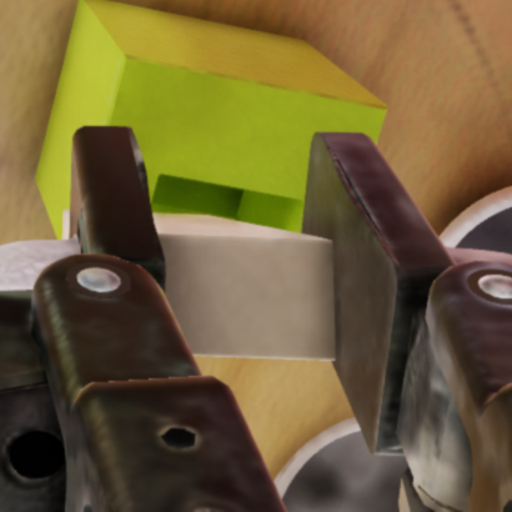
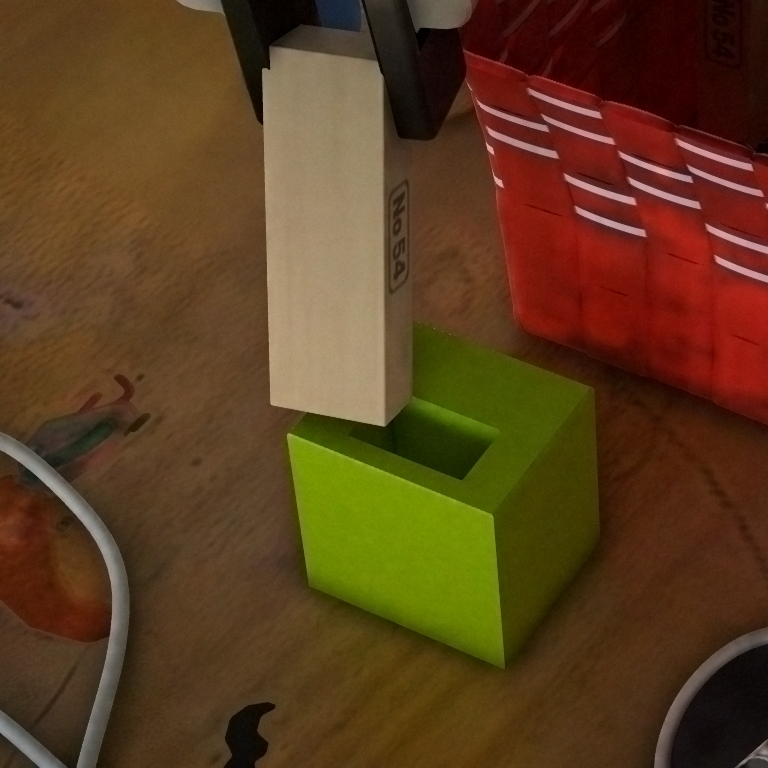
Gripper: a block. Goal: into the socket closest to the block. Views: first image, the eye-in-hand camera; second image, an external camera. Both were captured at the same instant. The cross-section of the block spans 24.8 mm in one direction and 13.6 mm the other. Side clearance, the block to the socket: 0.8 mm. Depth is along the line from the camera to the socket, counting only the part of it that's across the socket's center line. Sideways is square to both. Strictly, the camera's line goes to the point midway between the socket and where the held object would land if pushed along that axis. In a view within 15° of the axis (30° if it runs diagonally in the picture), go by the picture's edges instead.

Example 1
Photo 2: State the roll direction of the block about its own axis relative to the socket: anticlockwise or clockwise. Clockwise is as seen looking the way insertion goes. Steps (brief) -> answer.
Across its leading end, its midline runs from [284, 391] to [399, 413]
Matched to the socket, that would run from [289, 388] to [394, 417]
So it's rolled about 9° anticlockwise
Answer: Anticlockwise
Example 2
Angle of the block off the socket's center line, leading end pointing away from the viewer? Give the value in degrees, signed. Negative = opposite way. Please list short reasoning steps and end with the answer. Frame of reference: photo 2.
If it were straight, the block would be seen about 45° from end-on
It's seen about 64° from end-on
Its tail end leans 64 - 45 = 19° away from the viewer, so its leading end points toward the viewer
Answer: -19
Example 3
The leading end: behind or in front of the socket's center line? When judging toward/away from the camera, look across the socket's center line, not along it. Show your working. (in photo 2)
Photo 2: leading end at [341, 402], socket at [424, 432]
Photo 1: leading end at [134, 252], socket at [220, 227]
Let g be the gap along the axis, d the offset away from photo 2's camera, and s the offset to the right in photo 2
s ≈ -15.5 mm
In photo 2 it looks 7.5 mm out along the axis: 0.7 g + 0.72 d + 0.01 s = 7.5
In photo 1 it looks -4.3 mm out along the axis: 0.45 g - 0.88 d + 0.16 s = -4.3
Solving: g = 5.8 mm, d = 5.0 mm
Answer: Behind
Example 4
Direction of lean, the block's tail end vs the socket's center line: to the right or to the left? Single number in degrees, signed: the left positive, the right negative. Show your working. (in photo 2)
Leading end at [341, 402]
50 mm back along its center line: [338, 164]
If it were straight, that would be at [317, 211]
The difference has a component of 25.5 px to the right
At about 5.36 px/mm, that's 25.5 / 5.36 = 4.8 mm
Its tail end leans asin(4.8 / 50) = 6° that way, so its leading end points to the left
Answer: -6
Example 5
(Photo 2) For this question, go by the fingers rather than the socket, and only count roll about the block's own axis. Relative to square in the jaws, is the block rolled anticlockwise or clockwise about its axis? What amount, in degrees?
Clockwise, 1 degree
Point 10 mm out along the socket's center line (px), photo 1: [236, 250]
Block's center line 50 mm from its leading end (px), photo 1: [192, 278]
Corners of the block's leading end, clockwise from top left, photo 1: [62, 209], [208, 214], [206, 296], [60, 290]
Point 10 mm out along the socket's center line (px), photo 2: [420, 397]
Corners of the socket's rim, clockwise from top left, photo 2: [387, 386], [501, 430], [461, 480], [347, 435]
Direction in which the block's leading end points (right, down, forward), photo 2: [0.01, 0.90, 0.43]
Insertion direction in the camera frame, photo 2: [0.08, 0.71, 0.70]
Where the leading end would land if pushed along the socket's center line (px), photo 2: [344, 423]
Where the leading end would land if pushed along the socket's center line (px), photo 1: [128, 239]
